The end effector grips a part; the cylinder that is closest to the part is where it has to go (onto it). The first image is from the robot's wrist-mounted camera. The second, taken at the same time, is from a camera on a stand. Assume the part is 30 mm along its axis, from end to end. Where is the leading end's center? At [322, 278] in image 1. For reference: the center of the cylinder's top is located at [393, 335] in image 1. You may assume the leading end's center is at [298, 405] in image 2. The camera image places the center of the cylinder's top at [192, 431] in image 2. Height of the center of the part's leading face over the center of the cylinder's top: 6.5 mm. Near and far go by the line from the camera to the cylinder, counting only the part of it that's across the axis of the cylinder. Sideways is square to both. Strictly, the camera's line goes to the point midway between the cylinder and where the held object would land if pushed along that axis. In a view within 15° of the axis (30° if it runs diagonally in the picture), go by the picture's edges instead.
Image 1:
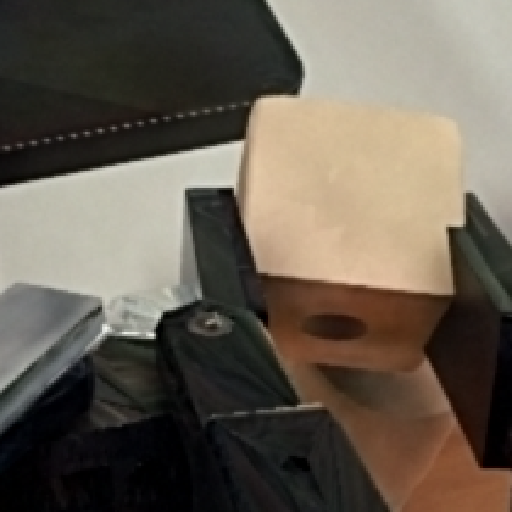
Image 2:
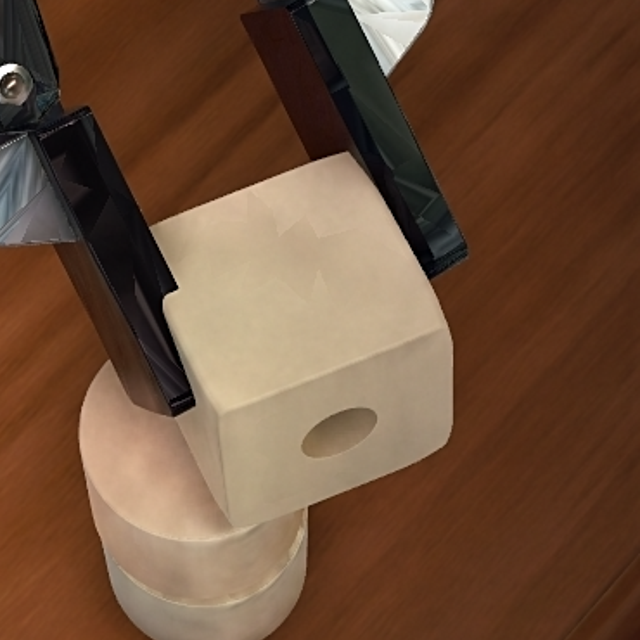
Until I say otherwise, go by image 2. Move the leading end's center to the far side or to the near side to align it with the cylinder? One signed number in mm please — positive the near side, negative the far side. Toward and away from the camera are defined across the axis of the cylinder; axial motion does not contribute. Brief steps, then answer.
Image 2: leading end at [298, 405], cylinder at [192, 431]
Image 1: leading end at [322, 278], cylinder at [393, 335]
Let g be the gap along the axis, d the offset away from image 2's camera, and s the offset to the right in image 2
s ≈ 13.2 mm
In image 2 it looks 2.7 mm out along the axis: 0.29 g + 0.96 d - 0.06 s = 2.7
In image 1 it looks 3.4 mm out along the axis: 0.6 g - 0.79 d + 0.05 s = 3.4
Solving: g = 6.7 mm, d = 1.6 mm
Answer: 1.6

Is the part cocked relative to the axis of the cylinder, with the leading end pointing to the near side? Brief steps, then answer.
Leading end at [298, 405]
20 mm back along its center line: [290, 320]
If it were straight, that would be at [301, 354]
The difference has a component of 35.3 px to the far side
At about 7.95 px/mm, that's 35.3 / 7.95 = 4.4 mm
Its top leans asin(4.4 / 20) = 13° that way, so its leading end points to the near side
Answer: yes

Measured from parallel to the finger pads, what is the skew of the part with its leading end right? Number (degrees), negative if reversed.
0

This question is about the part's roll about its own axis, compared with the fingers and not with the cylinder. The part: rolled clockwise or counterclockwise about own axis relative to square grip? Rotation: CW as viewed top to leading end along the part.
clockwise

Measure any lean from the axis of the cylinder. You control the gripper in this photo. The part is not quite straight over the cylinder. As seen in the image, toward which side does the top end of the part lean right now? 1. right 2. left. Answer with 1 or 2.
2
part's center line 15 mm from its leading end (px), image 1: [338, 237]
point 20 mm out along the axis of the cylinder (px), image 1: [426, 258]
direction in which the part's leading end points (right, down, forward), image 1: [-0.06, 0.53, 0.85]
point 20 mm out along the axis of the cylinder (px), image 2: [190, 383]
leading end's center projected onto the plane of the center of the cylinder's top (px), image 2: [297, 420]
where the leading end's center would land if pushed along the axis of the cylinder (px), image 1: [314, 303]
